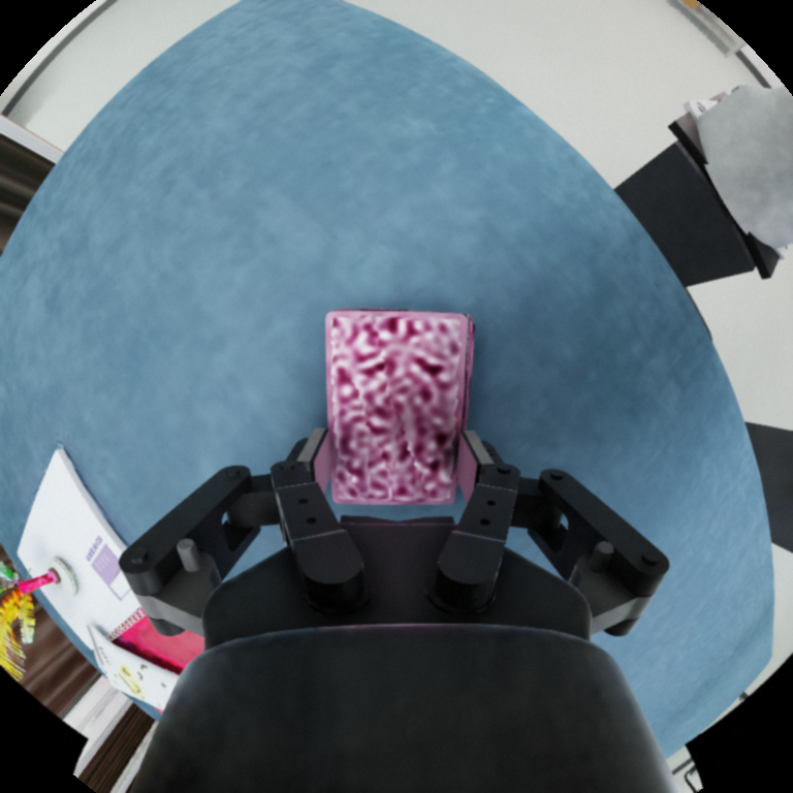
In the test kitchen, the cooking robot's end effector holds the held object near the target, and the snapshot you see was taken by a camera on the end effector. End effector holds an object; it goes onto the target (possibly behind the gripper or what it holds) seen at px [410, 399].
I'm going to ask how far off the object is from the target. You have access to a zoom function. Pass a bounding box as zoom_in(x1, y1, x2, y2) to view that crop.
zoom_in(210, 250, 520, 560)
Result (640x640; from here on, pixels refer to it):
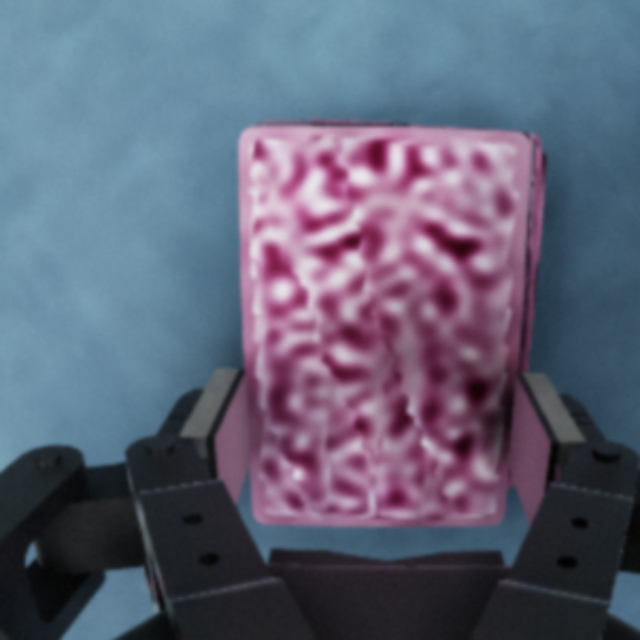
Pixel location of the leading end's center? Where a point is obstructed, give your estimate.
(386, 333)
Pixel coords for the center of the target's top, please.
(413, 309)
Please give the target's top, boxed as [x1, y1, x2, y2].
[284, 117, 543, 490]
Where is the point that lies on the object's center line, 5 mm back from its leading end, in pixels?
(386, 340)
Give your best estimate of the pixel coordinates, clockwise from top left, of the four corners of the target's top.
(302, 117), (543, 133), (516, 490), (284, 479)
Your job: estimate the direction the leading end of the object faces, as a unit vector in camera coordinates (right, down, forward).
[-0.02, -0.24, 0.97]
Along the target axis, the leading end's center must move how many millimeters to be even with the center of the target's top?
Can't tell exactly when looking along the axis: probably 7 to 26 mm. A side view would help.
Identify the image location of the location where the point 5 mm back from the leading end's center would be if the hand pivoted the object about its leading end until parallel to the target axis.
(386, 336)
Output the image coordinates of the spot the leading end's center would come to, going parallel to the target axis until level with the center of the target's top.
(385, 324)
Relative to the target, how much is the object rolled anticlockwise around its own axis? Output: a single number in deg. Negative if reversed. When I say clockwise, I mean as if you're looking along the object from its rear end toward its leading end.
+1
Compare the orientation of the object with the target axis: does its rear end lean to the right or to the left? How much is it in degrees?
1 deg right
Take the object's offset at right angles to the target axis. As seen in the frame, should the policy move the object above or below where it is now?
Above
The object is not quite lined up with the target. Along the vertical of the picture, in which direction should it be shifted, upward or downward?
Upward
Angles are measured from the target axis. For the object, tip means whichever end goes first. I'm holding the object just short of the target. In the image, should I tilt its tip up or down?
Down
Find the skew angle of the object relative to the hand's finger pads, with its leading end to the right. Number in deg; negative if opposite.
0
